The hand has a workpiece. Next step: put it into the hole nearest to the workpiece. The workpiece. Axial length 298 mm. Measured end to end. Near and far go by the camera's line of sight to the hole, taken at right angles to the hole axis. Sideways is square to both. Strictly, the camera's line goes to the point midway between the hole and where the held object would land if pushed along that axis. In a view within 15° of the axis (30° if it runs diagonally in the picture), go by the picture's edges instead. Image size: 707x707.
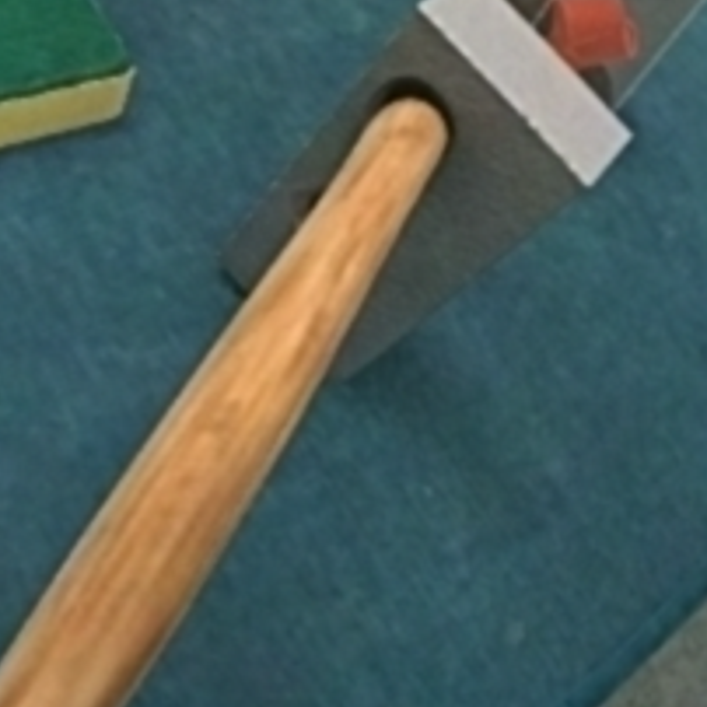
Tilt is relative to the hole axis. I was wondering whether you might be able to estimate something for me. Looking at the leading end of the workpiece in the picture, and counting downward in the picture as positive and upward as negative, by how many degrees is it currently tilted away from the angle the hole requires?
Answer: -10°
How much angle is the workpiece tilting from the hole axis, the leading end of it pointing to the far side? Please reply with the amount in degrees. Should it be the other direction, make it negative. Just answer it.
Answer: 14
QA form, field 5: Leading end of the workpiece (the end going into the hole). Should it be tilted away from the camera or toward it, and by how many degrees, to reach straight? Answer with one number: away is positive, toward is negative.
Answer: -14°
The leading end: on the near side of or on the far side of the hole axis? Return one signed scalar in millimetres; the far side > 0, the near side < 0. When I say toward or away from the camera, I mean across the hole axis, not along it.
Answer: -0.6
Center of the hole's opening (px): (407, 125)
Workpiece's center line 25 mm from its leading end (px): (382, 177)
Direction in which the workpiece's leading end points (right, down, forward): [0.37, -0.48, 0.80]
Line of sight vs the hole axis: 40°
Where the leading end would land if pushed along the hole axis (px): (414, 131)
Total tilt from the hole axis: 17°
